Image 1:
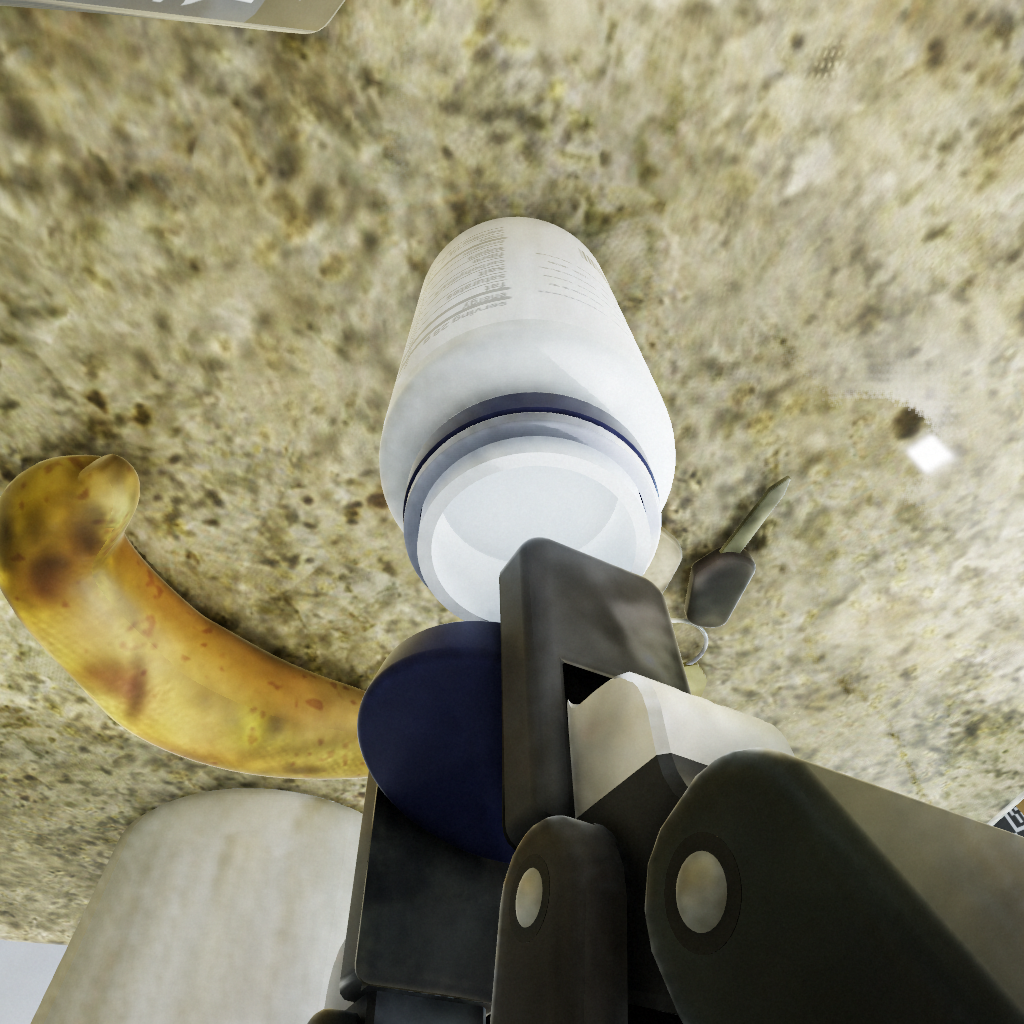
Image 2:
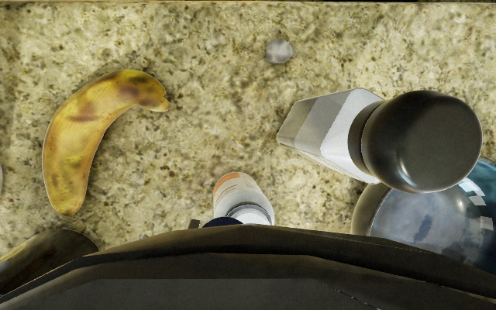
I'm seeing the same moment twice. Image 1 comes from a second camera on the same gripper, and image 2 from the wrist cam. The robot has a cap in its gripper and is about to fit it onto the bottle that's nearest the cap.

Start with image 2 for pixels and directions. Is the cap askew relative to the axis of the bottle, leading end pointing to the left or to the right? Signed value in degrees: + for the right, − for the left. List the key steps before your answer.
Leading end at [223, 246]
10 mm back along its center line: [224, 249]
If it were straight, that would be at [224, 254]
The difference has a component of 1.1 px to the right
At about 1.64 px/mm, that's 1.1 / 1.64 = 0.7 mm
Its tail end leans asin(0.7 / 10) = 4° that way, so its leading end points to the left
=> -4
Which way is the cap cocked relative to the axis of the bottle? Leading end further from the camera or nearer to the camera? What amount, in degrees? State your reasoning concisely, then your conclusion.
If it were straight, the cap would be seen about 28° from end-on
It's seen about 11° from end-on
Its tail end leans 28 - 11 = 17° nearer to the camera, so its leading end points further from the camera
=> 17° further
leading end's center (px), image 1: [504, 733]
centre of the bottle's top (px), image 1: [534, 553]
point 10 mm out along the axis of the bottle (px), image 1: [538, 601]
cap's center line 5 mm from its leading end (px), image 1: [495, 761]
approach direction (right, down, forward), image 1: [-0.02, -0.57, 0.82]
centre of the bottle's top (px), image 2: [248, 232]
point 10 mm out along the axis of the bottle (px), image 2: [250, 238]
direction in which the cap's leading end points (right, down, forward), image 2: [-0.15, 0.16, 0.98]
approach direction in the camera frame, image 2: [-0.14, -0.13, 0.98]
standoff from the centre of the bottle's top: 16.4 mm
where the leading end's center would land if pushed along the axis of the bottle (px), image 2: [222, 235]
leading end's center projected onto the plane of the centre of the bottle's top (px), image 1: [503, 646]
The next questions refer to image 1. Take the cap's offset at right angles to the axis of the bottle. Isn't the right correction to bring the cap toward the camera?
Yes
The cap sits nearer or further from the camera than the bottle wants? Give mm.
Further, 18.2 mm.
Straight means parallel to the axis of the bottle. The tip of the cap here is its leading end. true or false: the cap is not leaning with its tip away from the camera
false
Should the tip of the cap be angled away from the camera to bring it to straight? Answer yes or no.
no
